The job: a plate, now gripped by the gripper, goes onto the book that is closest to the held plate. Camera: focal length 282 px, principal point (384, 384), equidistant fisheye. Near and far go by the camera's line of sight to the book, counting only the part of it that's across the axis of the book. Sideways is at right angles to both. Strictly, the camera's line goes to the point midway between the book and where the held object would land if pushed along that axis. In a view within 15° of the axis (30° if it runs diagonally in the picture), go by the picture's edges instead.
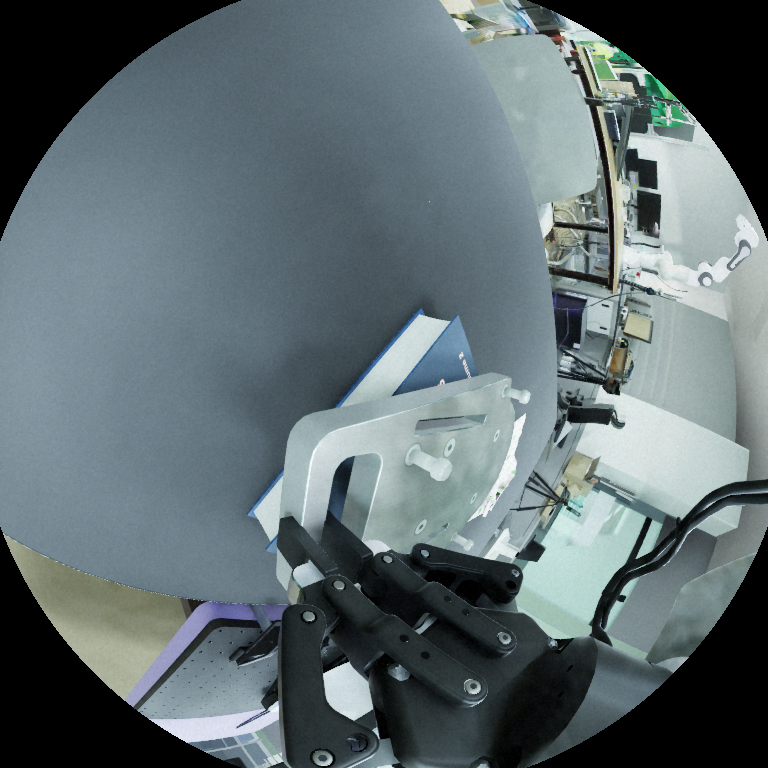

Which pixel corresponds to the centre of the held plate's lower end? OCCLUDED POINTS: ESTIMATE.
(433, 473)
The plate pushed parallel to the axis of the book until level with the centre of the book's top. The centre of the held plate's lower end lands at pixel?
(412, 460)
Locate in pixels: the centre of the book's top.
(414, 473)
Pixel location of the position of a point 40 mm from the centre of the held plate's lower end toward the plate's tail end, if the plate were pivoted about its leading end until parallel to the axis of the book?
(471, 497)
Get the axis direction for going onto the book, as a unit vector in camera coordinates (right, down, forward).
[-0.65, -0.31, 0.69]
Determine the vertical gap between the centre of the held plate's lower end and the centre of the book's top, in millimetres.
24.6 mm
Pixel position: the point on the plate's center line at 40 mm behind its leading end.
(473, 494)
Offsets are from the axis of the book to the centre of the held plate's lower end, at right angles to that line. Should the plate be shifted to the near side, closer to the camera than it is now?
No
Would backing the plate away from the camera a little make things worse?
No
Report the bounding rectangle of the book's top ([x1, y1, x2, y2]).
[265, 314, 492, 571]
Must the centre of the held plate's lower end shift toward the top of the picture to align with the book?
no
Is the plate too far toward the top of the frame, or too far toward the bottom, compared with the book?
Too far toward the top
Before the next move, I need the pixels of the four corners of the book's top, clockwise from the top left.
(458, 314), (492, 422), (380, 571), (265, 551)
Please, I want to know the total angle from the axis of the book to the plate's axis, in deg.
4°
